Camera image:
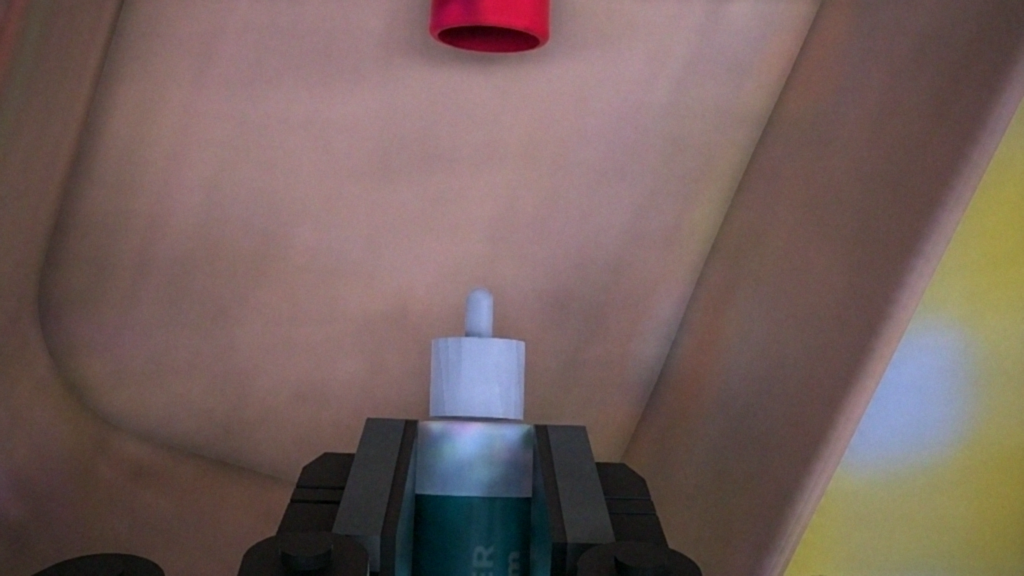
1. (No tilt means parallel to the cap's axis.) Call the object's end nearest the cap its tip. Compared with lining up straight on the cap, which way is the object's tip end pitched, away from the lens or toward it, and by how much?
Away from the lens, 5°
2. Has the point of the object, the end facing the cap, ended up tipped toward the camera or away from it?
Away from it
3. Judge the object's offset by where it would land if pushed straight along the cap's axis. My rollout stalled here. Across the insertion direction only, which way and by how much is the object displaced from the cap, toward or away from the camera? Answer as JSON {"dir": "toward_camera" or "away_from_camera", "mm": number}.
{"dir": "away_from_camera", "mm": 2}
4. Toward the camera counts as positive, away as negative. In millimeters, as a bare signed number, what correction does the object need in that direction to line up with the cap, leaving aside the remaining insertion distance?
2
